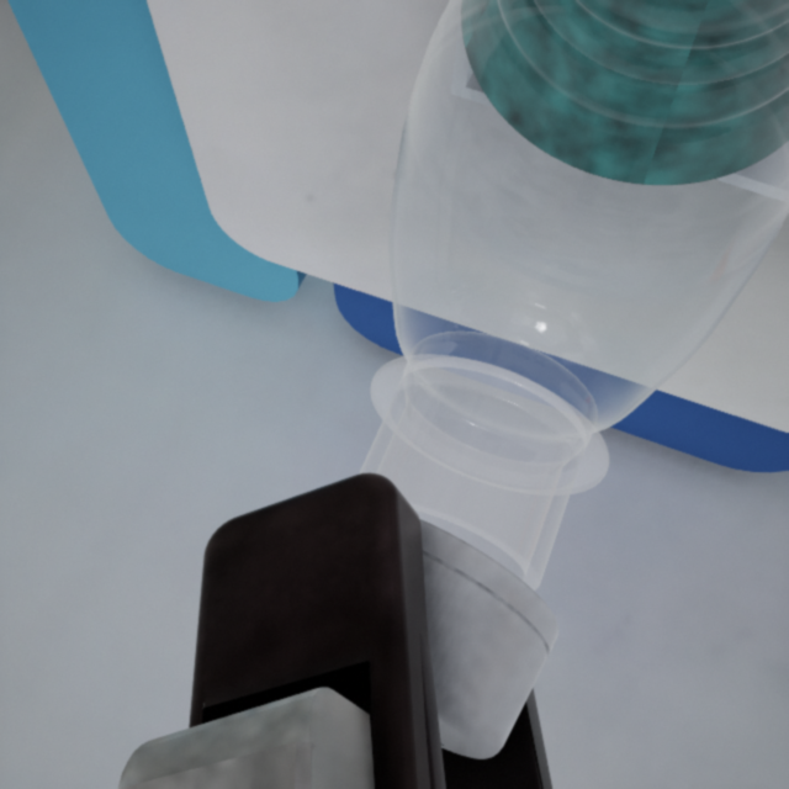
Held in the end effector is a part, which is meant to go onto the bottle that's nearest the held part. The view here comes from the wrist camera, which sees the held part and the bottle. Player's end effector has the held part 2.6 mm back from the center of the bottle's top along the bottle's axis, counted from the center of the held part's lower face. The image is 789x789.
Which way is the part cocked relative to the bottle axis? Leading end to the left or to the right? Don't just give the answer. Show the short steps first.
Leading end at (433,570)
10 mm back along its center line: (394,645)
If it were straight, that would be at (402,649)
The difference has a component of 8.6 px to the left
At about 8.66 px/mm, that's 8.6 / 8.66 = 1.0 mm
Its tail end leans asin(1.0 / 10) = 6° that way, so its leading end points to the right
So: right
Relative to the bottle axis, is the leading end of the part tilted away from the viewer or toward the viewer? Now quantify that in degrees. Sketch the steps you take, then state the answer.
Leading end at (433,570)
10 mm back along its center line: (394,645)
If it were straight, that would be at (402,649)
The difference has a component of 0.1 px away from the viewer
At about 1.67 px/mm, that's 0.1 / 1.67 = 0.1 mm
Its tail end leans asin(0.1 / 10) = 1° that way, so its leading end points toward the viewer
So: toward, 1 degree
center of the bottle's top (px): (438,549)
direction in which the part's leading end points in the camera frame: [0.46, -0.79, 0.40]
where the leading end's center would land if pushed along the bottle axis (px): (440,551)
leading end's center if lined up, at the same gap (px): (431,569)
